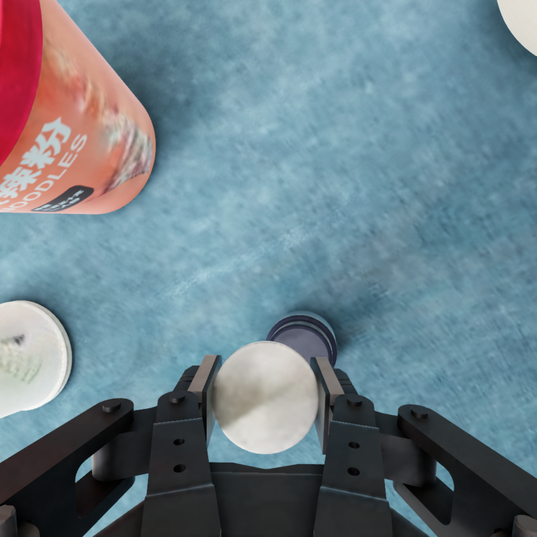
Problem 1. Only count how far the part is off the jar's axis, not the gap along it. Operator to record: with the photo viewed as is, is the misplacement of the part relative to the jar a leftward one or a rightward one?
Leftward
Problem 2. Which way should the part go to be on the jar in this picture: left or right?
right
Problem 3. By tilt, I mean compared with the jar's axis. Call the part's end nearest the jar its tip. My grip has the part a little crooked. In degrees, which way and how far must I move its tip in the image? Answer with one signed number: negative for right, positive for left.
-5°
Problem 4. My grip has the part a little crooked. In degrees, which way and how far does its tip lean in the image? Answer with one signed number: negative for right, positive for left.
5°
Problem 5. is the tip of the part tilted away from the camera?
yes
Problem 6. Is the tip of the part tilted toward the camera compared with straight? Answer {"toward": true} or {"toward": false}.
{"toward": false}
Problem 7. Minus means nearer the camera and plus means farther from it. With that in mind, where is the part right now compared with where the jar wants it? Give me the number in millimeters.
+6 mm
